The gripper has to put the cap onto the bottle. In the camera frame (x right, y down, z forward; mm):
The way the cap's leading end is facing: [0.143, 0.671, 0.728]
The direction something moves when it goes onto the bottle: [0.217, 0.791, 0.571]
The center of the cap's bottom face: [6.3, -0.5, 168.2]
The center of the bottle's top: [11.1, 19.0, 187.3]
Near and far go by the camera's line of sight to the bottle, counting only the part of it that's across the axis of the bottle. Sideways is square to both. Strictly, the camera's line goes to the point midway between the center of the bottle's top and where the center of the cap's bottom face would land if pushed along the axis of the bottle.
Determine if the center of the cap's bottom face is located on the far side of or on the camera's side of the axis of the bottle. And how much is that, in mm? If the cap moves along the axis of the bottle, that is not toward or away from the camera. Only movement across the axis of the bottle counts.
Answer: Camera's side, 4.2 mm

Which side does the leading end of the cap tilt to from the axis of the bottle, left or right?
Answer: Left

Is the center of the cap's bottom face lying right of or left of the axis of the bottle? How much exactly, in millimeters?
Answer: Right, 0.7 mm

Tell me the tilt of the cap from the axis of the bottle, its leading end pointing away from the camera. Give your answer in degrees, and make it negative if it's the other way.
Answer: 11.8
